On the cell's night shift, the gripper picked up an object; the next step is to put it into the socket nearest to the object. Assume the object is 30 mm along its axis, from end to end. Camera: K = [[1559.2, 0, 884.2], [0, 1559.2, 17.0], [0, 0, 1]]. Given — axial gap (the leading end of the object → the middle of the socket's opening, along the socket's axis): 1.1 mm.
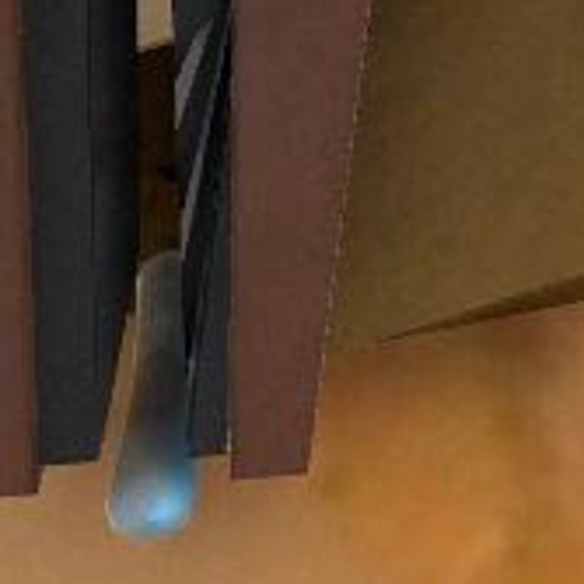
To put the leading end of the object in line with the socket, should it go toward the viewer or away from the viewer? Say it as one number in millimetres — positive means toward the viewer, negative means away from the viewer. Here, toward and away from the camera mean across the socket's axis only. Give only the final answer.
5.1
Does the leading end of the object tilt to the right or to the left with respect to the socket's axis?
Left
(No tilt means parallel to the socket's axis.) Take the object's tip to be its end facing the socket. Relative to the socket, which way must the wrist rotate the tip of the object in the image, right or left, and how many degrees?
Right, 2 degrees
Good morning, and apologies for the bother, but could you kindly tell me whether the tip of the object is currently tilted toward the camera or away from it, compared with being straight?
Toward
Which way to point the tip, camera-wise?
Away from the camera.
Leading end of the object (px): (173, 269)
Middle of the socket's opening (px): (176, 199)
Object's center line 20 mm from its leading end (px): (158, 420)
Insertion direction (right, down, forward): [-0.34, -0.26, 0.90]
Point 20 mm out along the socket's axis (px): (153, 317)
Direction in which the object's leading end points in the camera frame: [-0.35, -0.34, 0.87]
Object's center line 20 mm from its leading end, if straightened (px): (150, 399)
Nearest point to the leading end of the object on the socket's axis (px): (175, 205)
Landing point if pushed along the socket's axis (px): (174, 263)
